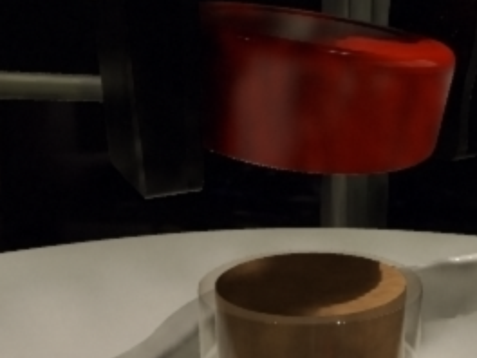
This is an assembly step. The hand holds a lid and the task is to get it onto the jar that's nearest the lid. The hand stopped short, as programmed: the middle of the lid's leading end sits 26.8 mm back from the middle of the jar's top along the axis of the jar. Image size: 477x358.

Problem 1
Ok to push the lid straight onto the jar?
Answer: No. Tilt the lid's top 7 degrees left and 17 degrees away from the camera, pivoting on its lower end. Move the lid 1.5 mm right and 1.3 mm toward the camera. Then slide it straight on.
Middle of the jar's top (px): (311, 277)
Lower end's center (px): (304, 120)
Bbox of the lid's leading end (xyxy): [163, 84, 434, 176]
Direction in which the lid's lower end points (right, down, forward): [-0.15, 0.89, 0.44]
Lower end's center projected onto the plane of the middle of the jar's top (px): (303, 274)
